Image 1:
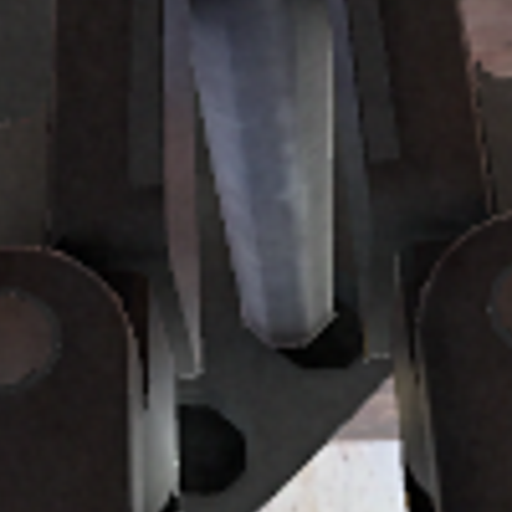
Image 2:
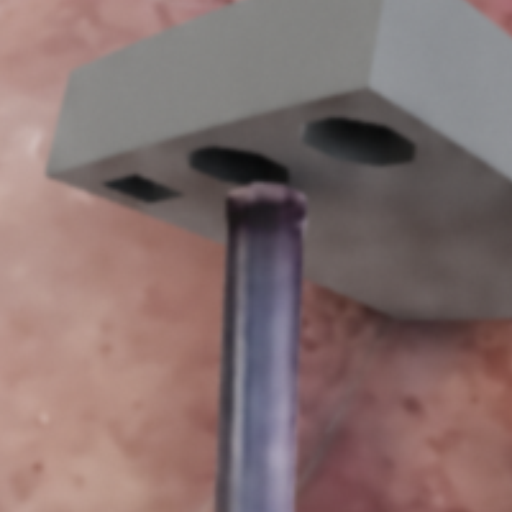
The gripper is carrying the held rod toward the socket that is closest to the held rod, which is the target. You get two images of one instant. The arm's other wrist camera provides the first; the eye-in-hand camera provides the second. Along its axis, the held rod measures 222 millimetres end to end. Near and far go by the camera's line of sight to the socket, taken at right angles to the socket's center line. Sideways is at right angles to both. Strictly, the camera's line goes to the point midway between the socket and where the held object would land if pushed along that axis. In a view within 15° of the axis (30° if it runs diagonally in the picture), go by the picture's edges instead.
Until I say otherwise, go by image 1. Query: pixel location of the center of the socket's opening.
[320, 318]

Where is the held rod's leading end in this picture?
[286, 308]

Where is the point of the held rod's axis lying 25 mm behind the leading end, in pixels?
[281, 257]

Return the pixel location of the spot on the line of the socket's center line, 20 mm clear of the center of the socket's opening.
[342, 281]

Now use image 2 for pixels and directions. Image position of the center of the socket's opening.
[238, 167]

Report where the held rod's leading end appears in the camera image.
[267, 191]

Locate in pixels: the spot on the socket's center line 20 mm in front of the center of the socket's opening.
[213, 289]

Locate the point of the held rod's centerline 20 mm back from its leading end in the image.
[262, 316]

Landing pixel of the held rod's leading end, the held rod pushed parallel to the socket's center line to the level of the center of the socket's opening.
[270, 174]

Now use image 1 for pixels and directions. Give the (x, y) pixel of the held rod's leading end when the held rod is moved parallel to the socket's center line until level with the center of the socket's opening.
[284, 313]

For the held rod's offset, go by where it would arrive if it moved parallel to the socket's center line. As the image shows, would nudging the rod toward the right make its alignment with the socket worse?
No

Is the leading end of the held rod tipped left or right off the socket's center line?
Right

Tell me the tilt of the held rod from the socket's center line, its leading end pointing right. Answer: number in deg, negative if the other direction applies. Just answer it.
+7
